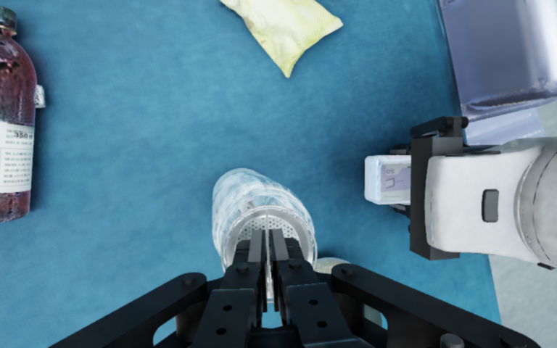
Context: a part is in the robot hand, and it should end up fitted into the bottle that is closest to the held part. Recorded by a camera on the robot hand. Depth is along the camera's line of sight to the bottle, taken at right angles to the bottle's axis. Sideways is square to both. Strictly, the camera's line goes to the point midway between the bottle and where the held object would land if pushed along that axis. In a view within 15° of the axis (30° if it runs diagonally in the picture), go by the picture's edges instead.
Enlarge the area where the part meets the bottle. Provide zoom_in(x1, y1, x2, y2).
zoom_in(210, 170, 360, 320)
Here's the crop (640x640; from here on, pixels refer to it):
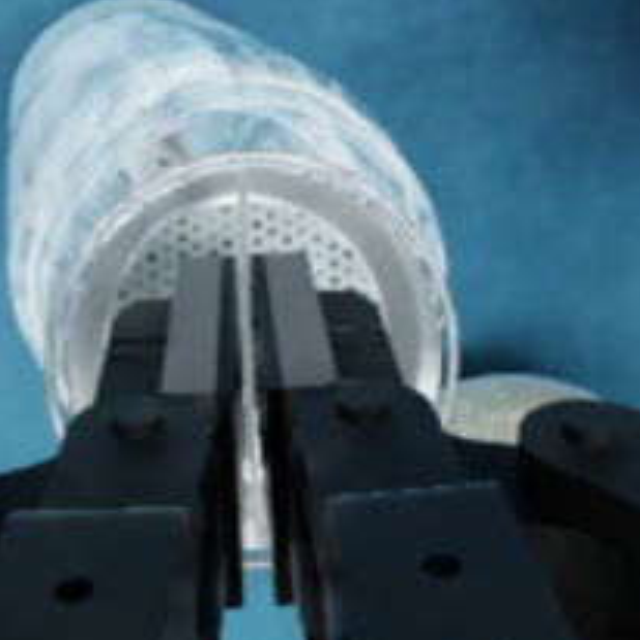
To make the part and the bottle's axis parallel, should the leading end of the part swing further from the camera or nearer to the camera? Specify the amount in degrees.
10 deg nearer
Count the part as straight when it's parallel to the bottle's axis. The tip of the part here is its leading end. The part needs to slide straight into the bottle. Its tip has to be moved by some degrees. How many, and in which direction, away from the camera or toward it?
10 degrees, toward the camera.
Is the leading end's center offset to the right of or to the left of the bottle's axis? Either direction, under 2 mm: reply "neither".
Left
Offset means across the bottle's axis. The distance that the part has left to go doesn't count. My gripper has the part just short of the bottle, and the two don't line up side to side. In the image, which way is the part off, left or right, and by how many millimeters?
Left, 3.0 mm
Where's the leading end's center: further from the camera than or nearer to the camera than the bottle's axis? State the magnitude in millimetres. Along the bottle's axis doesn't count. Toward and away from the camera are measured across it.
0.2 mm further
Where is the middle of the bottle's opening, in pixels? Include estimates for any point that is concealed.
(249, 298)
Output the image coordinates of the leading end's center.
(247, 338)
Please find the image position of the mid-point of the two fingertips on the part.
(248, 357)
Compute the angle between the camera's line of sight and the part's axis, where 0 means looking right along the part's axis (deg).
10
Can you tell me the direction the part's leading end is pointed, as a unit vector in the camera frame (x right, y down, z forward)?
[-0.10, 0.07, 0.99]
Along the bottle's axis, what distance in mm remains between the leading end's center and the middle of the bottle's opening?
12.8 mm
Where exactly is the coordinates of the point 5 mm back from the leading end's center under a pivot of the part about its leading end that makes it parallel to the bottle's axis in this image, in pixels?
(253, 350)
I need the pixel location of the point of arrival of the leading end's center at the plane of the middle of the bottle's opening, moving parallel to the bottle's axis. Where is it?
(231, 311)
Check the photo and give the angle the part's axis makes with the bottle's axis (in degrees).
10
